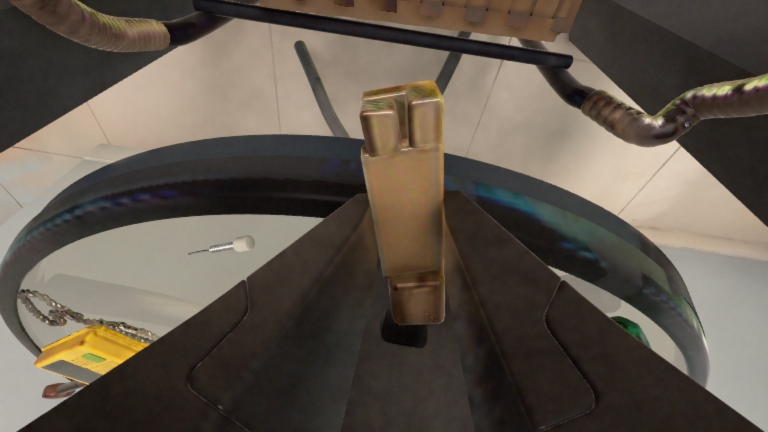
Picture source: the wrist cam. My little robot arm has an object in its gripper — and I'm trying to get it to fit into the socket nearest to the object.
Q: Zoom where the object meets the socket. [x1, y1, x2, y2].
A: [270, 52, 650, 432]
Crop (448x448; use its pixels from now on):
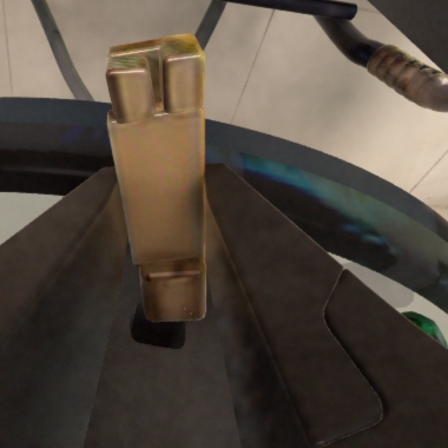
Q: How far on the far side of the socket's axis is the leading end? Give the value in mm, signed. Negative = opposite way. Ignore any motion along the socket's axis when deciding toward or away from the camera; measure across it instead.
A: -10
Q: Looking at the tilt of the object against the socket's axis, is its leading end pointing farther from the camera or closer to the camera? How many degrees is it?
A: Closer, 1°
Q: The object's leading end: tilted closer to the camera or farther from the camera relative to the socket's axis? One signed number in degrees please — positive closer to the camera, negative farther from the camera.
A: 1
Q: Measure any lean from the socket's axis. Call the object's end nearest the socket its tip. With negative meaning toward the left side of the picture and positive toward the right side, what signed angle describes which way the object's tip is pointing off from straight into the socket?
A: +13°
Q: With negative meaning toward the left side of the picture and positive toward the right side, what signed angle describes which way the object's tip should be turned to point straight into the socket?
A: -13°
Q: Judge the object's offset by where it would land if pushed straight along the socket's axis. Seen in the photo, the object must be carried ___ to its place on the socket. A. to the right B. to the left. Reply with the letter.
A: B
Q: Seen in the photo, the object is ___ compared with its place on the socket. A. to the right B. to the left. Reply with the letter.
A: A
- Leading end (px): (174, 304)
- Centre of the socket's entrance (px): (157, 324)
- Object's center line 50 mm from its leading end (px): (159, 132)
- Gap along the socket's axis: 31 mm
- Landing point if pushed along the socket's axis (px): (158, 355)
